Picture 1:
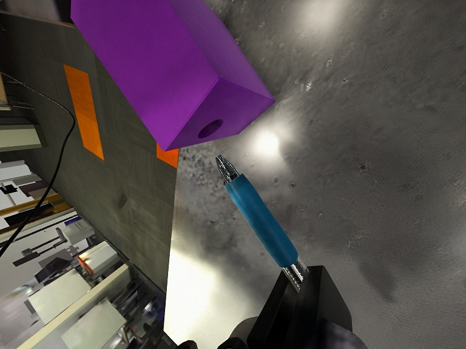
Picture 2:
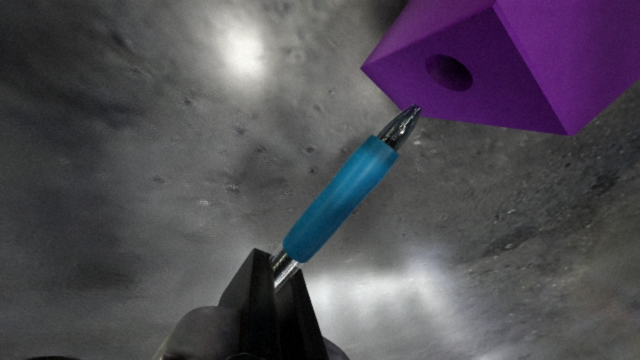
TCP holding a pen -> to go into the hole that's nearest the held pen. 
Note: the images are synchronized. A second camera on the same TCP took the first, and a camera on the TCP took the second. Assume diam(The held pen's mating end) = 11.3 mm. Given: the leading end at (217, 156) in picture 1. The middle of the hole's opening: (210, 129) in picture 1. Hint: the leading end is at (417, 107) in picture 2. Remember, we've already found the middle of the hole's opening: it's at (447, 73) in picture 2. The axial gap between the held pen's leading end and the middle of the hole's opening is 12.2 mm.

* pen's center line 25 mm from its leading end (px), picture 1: (249, 203)
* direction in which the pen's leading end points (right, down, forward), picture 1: [-0.56, -0.83, -0.01]
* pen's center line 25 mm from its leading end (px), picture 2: (354, 181)
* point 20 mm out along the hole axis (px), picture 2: (394, 134)
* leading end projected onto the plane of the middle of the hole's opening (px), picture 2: (454, 64)
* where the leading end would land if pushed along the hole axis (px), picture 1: (202, 133)

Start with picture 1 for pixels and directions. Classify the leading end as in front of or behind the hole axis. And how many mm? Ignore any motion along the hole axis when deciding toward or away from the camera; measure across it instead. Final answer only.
2 mm in front

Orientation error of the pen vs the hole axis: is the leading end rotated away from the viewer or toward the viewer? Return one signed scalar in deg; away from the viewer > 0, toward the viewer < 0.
+1

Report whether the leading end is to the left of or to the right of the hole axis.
left

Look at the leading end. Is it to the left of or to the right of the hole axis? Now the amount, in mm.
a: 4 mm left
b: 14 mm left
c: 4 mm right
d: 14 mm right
a

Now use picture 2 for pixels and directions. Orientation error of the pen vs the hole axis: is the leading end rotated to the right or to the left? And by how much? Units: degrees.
1° left

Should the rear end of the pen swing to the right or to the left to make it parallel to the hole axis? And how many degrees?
1° left

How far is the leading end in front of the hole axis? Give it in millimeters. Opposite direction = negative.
+5

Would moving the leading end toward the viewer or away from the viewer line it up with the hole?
away
